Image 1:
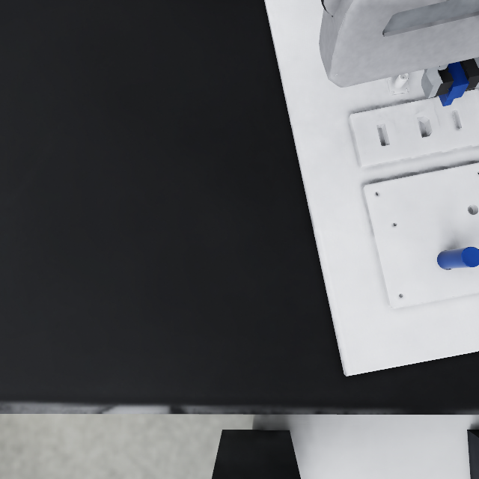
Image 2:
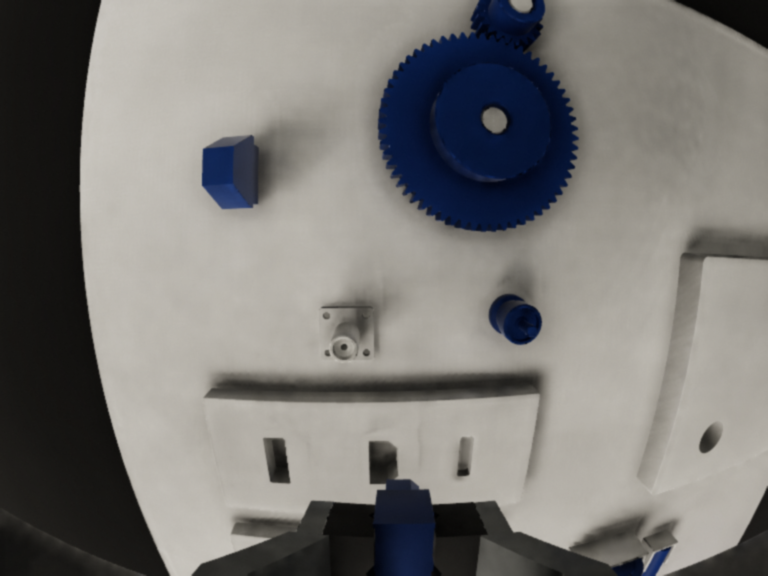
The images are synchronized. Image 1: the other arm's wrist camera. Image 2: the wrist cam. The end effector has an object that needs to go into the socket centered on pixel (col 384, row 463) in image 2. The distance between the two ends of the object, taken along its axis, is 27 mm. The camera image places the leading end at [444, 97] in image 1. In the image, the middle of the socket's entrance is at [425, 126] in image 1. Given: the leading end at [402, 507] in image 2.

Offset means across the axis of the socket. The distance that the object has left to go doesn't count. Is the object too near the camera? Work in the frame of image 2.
Yes
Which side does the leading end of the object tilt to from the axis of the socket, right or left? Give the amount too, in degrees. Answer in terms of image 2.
2.7 degrees right
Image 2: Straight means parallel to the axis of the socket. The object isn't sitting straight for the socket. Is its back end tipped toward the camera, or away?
Toward
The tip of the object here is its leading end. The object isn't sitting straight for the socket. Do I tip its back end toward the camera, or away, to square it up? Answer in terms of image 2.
Away
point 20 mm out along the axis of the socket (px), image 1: [435, 117]
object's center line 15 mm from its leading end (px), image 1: [450, 84]
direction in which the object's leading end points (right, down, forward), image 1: [0.14, 0.32, 0.94]
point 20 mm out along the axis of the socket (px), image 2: [386, 500]
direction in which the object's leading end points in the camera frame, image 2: [0.03, 0.07, 1.00]
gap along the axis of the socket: 35 mm
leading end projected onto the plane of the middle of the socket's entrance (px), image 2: [394, 438]
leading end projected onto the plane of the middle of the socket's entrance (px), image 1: [426, 114]
